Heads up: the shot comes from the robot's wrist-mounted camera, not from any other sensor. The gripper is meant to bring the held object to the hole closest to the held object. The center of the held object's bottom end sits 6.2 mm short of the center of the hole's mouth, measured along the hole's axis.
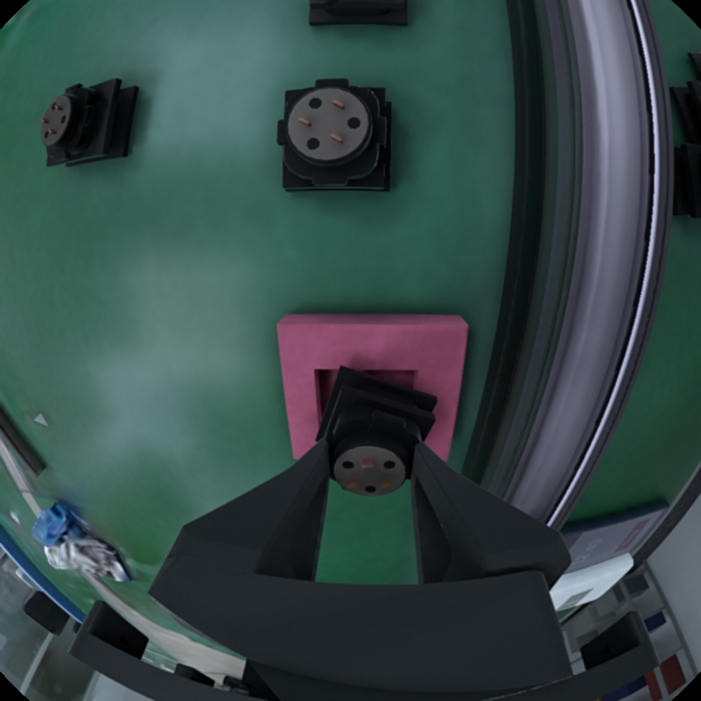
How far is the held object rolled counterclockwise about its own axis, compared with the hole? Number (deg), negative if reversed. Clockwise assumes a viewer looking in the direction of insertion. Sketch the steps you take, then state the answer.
Across its leading end, its midline runs from (327, 403) to (418, 431)
Matched to the hole, that would run from (325, 416) to (422, 419)
So it's rolled about 19° clockwise
So: -19
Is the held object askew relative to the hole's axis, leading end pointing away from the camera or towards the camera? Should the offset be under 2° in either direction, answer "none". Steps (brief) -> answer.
If it were straight, the held object would be seen about 34° from end-on
It's seen about 35° from end-on
Its rear end leans 35 - 34 = 1° away from the camera, so its leading end points towards the camera
So: none
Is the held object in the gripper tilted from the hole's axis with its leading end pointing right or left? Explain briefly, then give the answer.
Leading end at (373, 418)
30 mm back along its center line: (370, 463)
If it were straight, that would be at (373, 462)
The difference has a component of 3.2 px left
At about 2.67 px/mm, that's 3.2 / 2.67 = 1.2 mm
Its rear end leans asin(1.2 / 30) = 2° that way, so its leading end points right
So: right
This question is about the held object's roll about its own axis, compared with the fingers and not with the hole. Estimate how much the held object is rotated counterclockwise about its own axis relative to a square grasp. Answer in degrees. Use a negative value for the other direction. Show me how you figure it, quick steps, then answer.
Across its leading end, its midline runs from (327, 403) to (418, 431)
Square in the fingers, that would run from (325, 415) to (422, 419)
So it's rolled about 18° clockwise
So: -18
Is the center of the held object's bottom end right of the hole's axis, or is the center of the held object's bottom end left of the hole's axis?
right
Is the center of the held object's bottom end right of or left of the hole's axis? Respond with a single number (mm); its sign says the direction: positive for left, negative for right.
-3.8
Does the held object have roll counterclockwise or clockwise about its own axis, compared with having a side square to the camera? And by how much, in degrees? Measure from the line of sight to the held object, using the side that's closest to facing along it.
clockwise, 16°
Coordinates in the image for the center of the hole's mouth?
(365, 410)
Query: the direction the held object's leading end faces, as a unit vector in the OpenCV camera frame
[0.10, -0.39, 0.91]
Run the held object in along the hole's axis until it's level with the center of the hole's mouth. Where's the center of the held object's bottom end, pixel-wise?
(373, 410)
